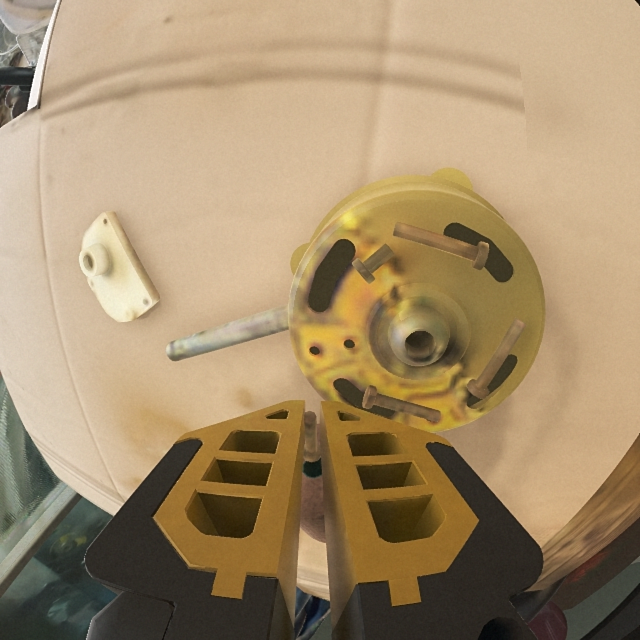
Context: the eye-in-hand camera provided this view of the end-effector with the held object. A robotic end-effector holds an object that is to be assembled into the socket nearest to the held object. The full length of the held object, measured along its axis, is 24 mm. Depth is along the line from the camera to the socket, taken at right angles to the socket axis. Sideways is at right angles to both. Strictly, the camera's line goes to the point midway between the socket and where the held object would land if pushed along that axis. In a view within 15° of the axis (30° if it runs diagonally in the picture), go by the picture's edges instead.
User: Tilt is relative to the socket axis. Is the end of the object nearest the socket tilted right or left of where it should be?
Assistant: left
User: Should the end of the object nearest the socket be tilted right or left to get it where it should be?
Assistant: right
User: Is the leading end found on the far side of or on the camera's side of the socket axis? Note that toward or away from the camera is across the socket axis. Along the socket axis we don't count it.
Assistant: Far side
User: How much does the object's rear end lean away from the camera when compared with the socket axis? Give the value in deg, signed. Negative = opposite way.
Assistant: -11
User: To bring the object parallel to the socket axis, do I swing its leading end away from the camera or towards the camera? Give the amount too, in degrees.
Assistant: Towards, 11 degrees
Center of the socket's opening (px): (314, 466)
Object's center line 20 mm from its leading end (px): (310, 423)
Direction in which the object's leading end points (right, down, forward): [0.00, 0.75, 0.66]
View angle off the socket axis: 32 degrees
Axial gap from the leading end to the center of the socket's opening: 4.8 mm
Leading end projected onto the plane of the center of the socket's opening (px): (315, 460)
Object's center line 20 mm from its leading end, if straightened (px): (292, 419)
